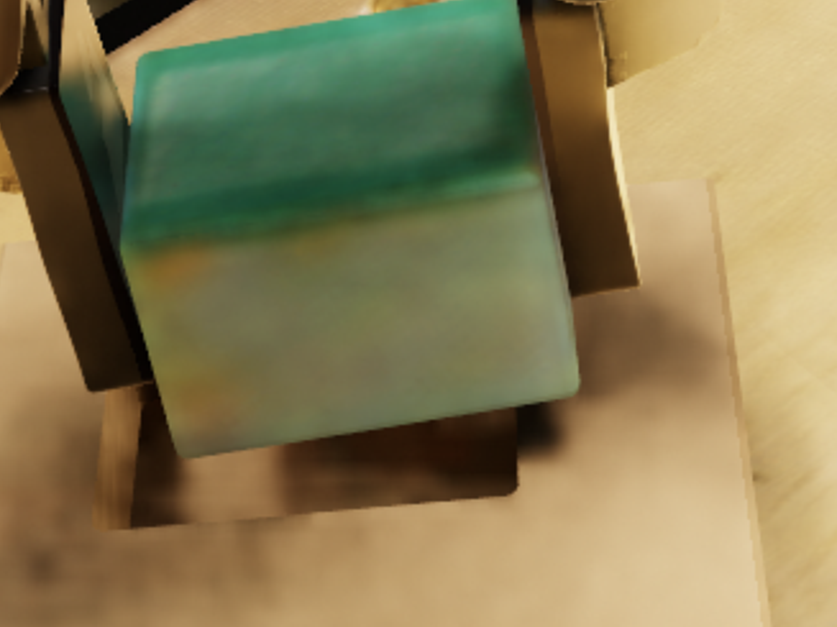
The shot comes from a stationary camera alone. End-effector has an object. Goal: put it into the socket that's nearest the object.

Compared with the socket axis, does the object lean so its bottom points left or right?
right
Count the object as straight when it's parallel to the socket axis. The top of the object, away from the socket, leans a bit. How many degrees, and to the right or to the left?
3° to the left
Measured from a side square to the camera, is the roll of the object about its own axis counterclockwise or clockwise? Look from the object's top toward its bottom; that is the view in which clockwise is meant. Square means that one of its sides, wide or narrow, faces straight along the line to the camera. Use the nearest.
clockwise
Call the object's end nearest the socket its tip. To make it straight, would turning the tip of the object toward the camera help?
No
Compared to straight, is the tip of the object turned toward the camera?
Yes
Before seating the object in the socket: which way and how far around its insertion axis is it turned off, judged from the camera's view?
counterclockwise 2°
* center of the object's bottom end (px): x=376, y=325
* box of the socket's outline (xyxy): [87, 250, 518, 533]
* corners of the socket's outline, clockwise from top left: x=118, y=287, x=509, y=250, x=518, y=495, x=87, y=533
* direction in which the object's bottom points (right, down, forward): [0.17, 0.85, 0.50]
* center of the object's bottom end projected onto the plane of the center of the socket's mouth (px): x=382, y=361
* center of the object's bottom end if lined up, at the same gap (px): x=302, y=350
